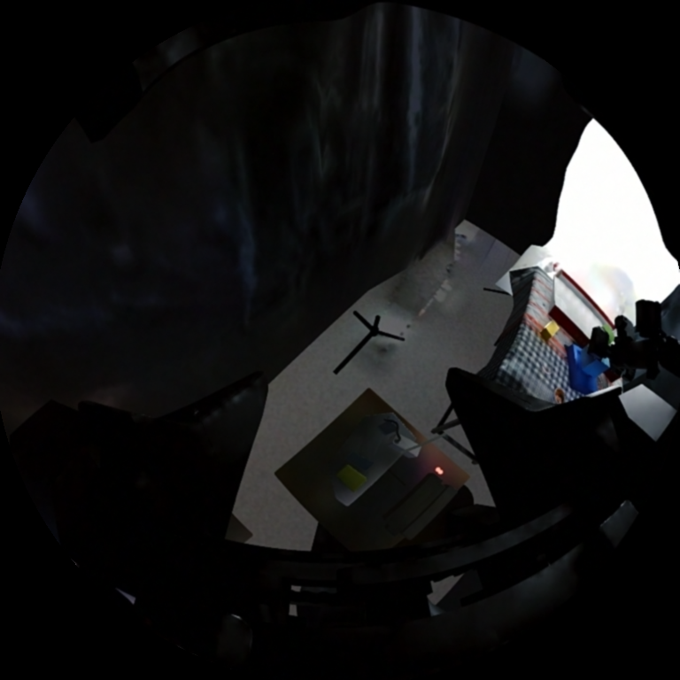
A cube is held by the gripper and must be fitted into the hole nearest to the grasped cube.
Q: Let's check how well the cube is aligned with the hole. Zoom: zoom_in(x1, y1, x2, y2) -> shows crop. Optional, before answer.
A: zoom_in(530, 310, 630, 410)
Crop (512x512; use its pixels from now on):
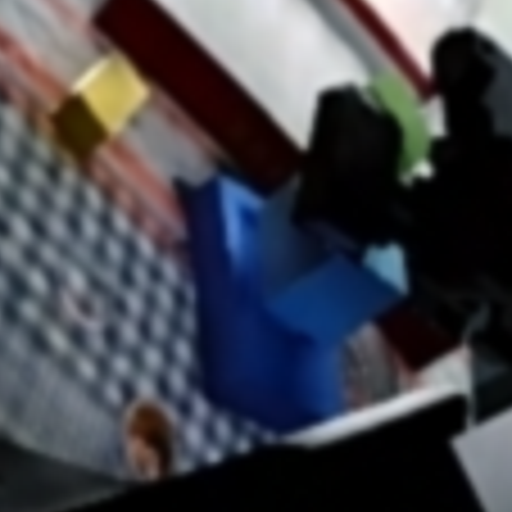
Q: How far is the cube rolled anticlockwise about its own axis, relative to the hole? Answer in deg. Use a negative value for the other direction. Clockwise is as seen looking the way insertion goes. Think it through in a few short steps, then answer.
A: Across its leading end, its midline runs from (287, 231) to (297, 329)
Matched to the hole, that would run from (283, 228) to (301, 331)
So it's rolled about 7° clockwise
=> -7
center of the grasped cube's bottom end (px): (293, 279)
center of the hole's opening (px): (276, 272)
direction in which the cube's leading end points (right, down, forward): [0.02, 0.53, 0.85]
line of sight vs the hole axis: 62°
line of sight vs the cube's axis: 61°
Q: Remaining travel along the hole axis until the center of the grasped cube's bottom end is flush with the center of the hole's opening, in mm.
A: Can't tell exactly at this size: probably 0 to 55 mm. A closer look would help.
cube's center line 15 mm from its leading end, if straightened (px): (313, 266)
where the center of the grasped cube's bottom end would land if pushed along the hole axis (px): (282, 285)
